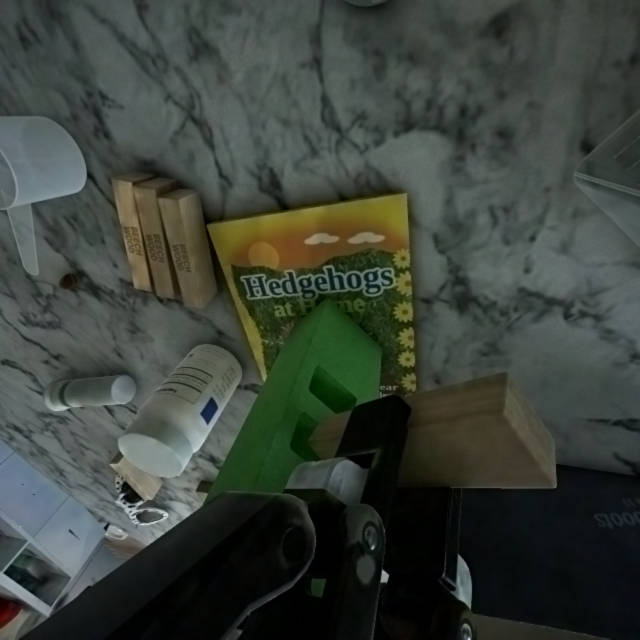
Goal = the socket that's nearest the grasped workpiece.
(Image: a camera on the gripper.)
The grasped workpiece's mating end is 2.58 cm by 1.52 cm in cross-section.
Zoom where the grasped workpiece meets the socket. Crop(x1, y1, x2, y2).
crop(200, 280, 550, 630)
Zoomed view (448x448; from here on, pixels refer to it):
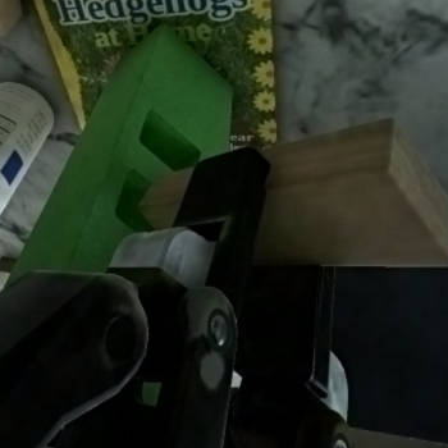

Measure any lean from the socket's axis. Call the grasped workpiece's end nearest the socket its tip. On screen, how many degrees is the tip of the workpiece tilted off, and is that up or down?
10°, up

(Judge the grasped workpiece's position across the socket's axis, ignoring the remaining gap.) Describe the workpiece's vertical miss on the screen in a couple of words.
Too far down

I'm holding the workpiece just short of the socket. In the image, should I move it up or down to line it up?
up

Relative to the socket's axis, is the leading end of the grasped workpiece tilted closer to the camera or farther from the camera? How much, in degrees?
Farther, 9°

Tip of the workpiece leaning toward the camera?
No

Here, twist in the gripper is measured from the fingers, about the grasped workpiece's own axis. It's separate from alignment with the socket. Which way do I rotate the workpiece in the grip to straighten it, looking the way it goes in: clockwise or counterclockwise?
counterclockwise

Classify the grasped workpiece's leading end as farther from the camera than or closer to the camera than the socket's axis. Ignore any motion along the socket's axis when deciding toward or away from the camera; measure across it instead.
Closer

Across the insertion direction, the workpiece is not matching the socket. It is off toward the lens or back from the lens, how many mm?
Toward the lens, 1.0 mm.

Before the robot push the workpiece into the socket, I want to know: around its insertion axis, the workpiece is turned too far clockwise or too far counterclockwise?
Too far clockwise
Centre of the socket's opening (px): (155, 215)
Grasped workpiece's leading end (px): (170, 219)
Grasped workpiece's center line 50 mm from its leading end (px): (304, 198)
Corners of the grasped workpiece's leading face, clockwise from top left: (157, 174), (202, 229), (183, 267), (134, 207)
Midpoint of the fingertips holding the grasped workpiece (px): (264, 192)
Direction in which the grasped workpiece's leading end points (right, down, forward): [-0.63, 0.38, 0.68]
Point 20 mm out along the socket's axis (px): (198, 194)
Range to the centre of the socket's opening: 14.9 cm
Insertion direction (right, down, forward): [-0.67, 0.54, 0.51]
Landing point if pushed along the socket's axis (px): (157, 225)
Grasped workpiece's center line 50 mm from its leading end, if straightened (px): (301, 156)
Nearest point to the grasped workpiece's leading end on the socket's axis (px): (168, 209)
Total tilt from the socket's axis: 14°
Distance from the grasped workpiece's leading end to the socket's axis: 3.2 mm
